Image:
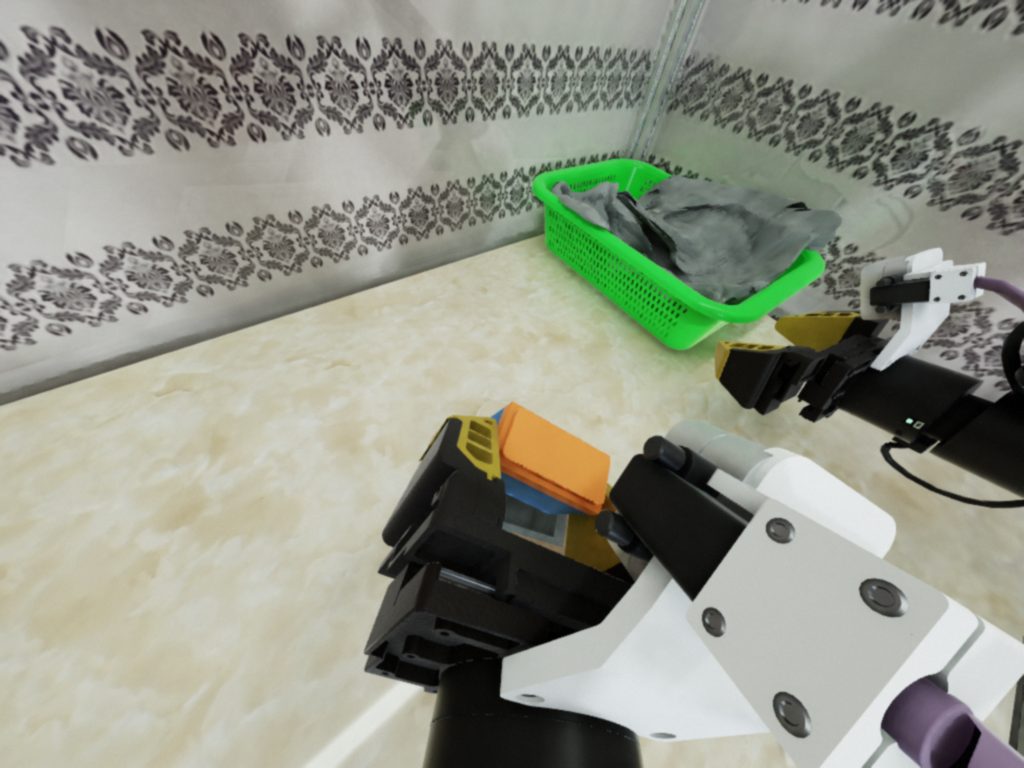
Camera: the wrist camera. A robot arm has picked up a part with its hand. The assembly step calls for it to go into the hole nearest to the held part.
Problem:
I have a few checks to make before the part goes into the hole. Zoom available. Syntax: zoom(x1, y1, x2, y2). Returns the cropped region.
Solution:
zoom(430, 400, 640, 610)
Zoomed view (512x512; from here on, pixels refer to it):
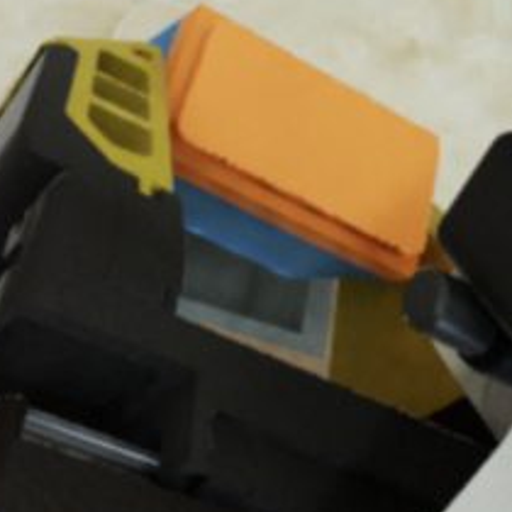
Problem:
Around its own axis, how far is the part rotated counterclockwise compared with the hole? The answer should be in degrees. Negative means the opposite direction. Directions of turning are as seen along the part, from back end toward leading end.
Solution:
-5.9
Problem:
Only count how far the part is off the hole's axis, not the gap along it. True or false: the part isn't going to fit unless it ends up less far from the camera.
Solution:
True
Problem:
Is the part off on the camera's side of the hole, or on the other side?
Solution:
the other side
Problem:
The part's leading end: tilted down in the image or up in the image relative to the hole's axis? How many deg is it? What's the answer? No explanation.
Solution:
Down, 0.6 deg
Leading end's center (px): (205, 168)
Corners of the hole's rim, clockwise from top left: (102, 108), (323, 193), (301, 334), (54, 257)
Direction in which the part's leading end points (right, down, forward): [-0.43, 0.36, 0.83]
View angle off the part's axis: 26.8 deg
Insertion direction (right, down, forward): [-0.44, 0.35, 0.83]
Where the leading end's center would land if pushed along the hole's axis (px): (203, 169)
